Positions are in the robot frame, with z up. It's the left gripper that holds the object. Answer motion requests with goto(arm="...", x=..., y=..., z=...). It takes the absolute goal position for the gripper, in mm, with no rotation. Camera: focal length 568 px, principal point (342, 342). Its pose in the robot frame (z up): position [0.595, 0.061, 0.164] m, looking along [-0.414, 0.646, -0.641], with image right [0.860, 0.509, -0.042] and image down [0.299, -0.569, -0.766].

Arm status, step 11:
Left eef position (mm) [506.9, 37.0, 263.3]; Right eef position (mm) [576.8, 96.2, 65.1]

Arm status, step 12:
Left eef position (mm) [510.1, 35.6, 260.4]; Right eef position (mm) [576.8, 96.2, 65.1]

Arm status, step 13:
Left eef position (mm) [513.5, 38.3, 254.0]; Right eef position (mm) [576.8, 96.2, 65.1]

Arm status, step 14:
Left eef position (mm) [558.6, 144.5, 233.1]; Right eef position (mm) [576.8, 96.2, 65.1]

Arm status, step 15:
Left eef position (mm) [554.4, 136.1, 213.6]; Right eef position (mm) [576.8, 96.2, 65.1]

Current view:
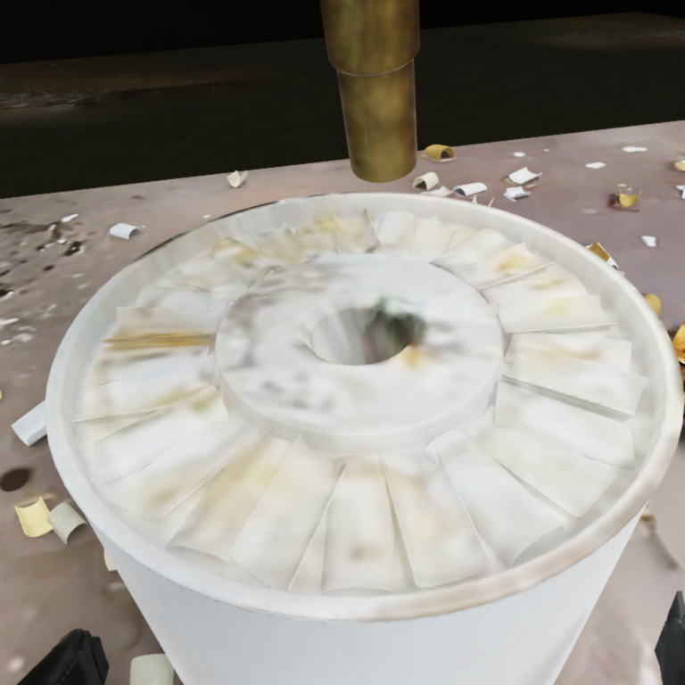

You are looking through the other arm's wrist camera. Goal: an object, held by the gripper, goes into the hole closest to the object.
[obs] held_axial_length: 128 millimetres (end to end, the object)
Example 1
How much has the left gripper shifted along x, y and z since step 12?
[44.3, 100.5, -46.8]
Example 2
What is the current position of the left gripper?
[554.4, 136.1, 213.6]
